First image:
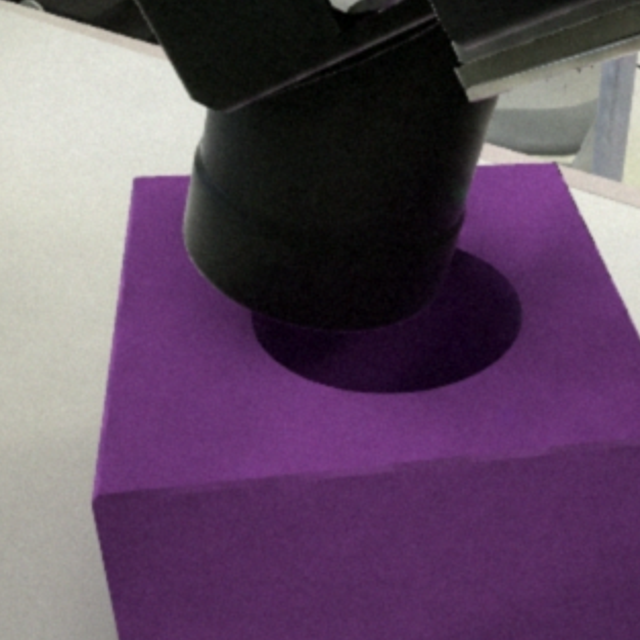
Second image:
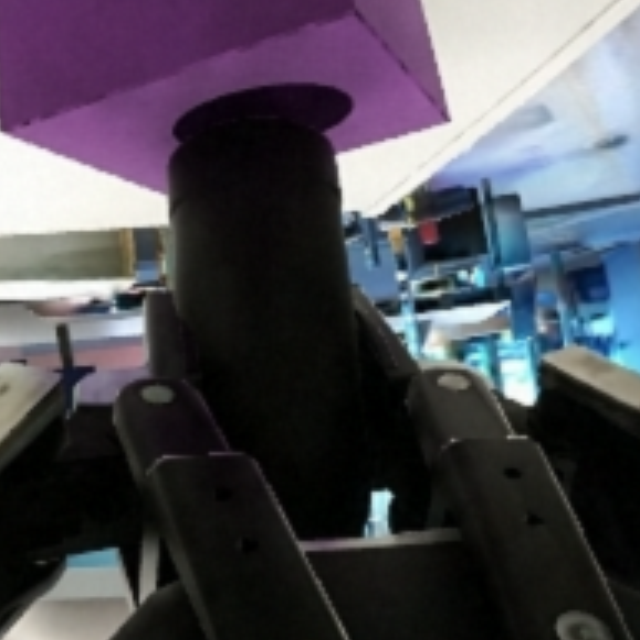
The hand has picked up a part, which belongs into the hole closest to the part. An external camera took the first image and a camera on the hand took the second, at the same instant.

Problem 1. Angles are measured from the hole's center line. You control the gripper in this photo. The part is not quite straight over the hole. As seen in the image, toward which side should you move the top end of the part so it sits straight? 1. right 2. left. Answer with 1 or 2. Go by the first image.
2

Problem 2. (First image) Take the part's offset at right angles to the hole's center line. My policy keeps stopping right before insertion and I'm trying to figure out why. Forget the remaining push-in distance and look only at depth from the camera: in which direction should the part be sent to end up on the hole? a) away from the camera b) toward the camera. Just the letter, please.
b

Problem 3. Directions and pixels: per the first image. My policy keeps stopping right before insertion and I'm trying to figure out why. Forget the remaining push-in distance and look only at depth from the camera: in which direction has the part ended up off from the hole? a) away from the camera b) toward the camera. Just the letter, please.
a

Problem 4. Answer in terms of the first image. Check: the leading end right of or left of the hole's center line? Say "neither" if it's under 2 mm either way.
left

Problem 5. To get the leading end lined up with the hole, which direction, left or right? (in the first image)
right
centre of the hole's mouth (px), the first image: [389, 308]
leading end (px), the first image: [316, 259]
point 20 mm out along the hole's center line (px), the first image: [389, 164]
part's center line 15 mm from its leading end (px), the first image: [340, 156]
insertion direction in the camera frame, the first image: [-0.11, 0.83, 0.55]
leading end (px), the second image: [250, 157]
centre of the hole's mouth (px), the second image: [263, 120]
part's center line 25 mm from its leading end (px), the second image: [261, 279]
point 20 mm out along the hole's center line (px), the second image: [280, 228]
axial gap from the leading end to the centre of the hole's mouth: 3.2 mm
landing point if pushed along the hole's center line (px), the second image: [248, 141]
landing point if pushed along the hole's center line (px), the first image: [316, 281]
